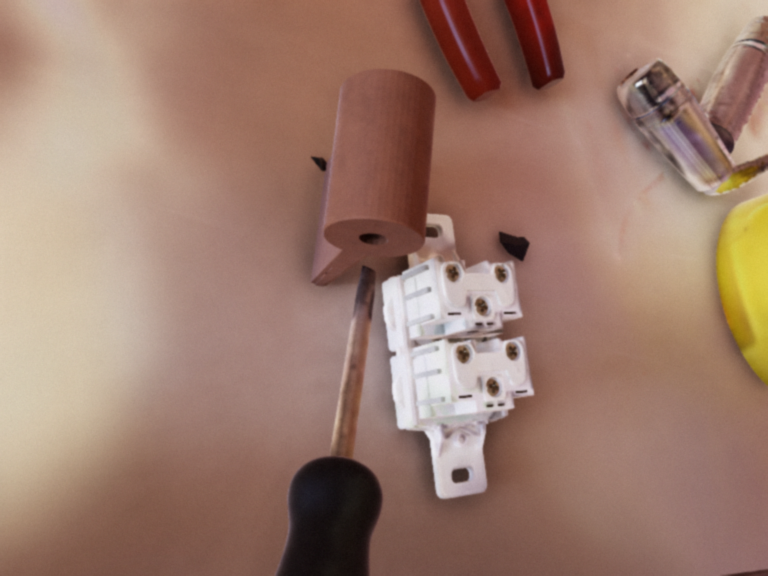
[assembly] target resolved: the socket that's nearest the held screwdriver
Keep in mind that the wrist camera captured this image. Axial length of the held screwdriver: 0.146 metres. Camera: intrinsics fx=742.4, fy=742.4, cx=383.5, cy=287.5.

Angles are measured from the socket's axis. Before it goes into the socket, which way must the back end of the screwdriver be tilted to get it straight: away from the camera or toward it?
The back end must be tilted 31° away from the camera.
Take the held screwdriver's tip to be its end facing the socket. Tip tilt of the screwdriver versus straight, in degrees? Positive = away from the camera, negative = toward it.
+31°
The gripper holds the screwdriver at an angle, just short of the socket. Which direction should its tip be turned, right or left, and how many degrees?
Left, 2 degrees
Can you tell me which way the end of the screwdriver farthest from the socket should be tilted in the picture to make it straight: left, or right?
Right
